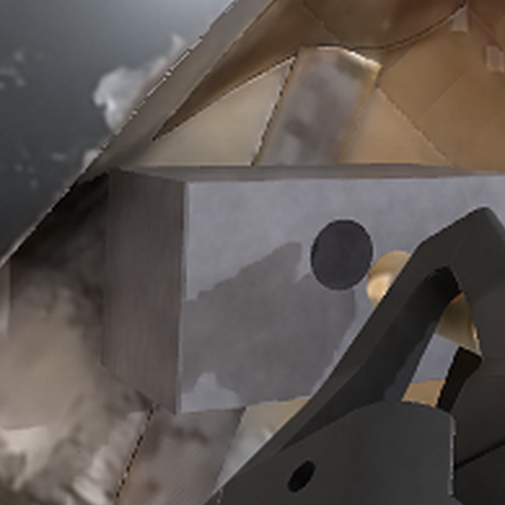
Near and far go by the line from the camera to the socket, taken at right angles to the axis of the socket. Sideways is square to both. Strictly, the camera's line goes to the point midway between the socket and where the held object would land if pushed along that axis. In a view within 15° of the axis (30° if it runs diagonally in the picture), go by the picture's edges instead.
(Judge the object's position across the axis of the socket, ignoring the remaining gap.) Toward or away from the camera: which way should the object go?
Toward the camera

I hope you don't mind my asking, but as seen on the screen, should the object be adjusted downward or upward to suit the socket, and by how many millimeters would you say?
Upward, 2.4 mm
